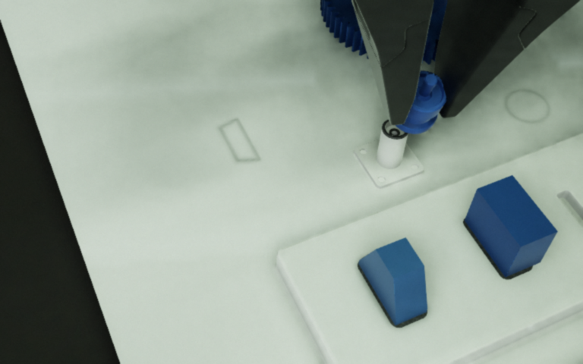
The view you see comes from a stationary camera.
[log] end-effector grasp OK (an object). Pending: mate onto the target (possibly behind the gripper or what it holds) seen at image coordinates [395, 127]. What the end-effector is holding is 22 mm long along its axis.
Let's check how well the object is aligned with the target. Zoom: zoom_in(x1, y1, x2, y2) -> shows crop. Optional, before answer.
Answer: zoom_in(340, 10, 480, 150)
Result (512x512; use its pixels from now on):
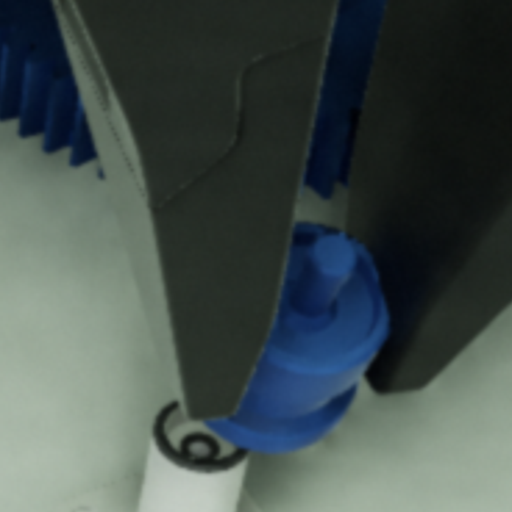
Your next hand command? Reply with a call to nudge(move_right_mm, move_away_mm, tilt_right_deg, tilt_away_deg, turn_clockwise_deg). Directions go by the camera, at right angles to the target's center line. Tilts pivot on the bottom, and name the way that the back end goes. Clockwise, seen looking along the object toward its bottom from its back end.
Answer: nudge(-4.1, -4.3, -7, 15, 0)
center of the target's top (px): (203, 430)
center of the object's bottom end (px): (266, 376)
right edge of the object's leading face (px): (351, 399)
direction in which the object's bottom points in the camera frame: [-0.07, 0.35, 0.93]
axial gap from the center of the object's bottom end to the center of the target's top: 3.5 mm
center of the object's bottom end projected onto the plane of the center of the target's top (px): (259, 404)
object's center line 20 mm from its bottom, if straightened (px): (306, 206)
